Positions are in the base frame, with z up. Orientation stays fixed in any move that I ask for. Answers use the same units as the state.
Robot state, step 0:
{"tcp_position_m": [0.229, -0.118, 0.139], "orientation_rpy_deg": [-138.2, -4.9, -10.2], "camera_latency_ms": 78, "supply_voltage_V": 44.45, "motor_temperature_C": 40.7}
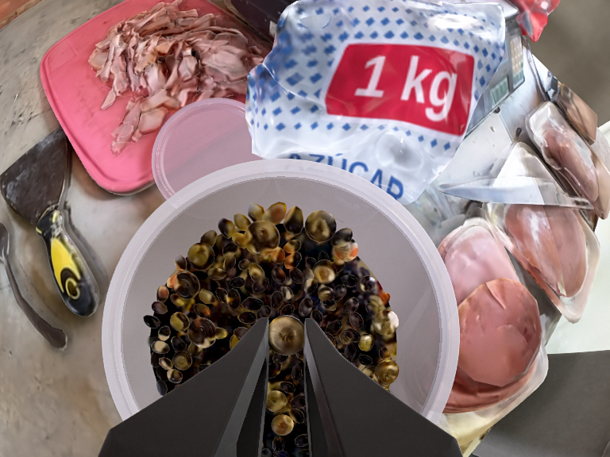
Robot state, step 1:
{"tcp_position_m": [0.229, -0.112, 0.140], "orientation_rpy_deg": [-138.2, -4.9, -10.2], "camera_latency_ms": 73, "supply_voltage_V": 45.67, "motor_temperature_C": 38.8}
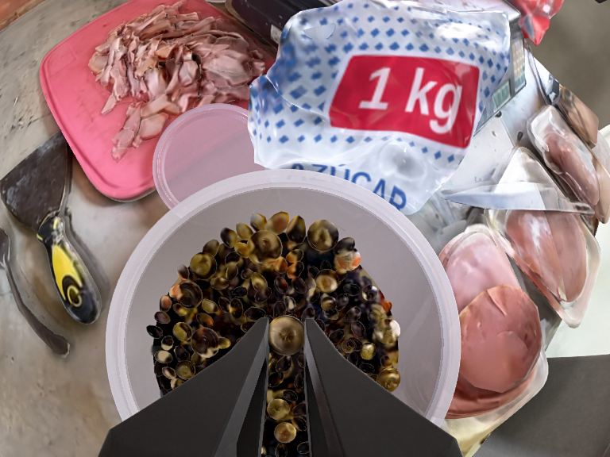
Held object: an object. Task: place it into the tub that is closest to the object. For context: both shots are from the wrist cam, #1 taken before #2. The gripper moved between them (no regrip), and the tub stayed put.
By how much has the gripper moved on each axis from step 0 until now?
[0.000, 0.006, 0.001]

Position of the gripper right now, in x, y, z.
[0.229, -0.112, 0.140]
